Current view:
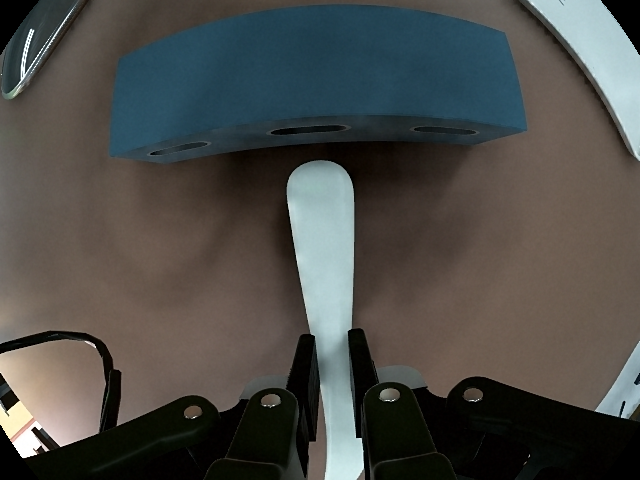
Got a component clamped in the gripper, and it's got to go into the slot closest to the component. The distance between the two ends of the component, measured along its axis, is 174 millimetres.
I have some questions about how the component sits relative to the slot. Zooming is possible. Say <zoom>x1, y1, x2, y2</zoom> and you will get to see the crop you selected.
<zoom>90, 20, 460, 390</zoom>
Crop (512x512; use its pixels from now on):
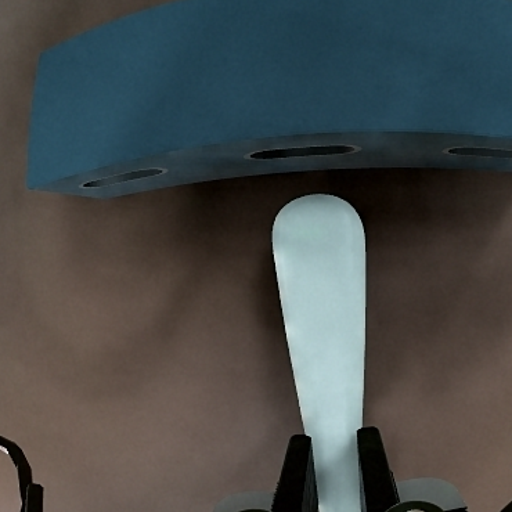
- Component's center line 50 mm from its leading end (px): [329, 383]
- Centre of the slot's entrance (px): [302, 152]
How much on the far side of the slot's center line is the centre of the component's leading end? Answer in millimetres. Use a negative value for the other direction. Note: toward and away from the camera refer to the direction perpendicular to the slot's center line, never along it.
8.6
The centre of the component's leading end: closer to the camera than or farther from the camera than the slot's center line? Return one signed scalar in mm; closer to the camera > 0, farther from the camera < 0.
-8.6
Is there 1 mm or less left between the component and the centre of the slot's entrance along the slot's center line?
No
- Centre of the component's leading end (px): [314, 194]
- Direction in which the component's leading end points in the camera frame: [-0.08, -1.00, 0.00]
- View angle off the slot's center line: 75.6 degrees
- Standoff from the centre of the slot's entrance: 9.9 mm
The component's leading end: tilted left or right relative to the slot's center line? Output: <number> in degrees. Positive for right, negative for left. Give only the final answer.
-1.0
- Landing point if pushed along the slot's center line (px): [312, 159]
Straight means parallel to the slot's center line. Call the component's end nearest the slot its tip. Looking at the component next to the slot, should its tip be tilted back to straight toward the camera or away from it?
Its tip should be tilted back toward the camera.
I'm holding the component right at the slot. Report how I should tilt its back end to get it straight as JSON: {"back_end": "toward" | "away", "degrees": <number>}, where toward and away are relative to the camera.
{"back_end": "away", "degrees": 10.3}
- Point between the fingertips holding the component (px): [336, 459]
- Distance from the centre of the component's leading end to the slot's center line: 9.0 mm
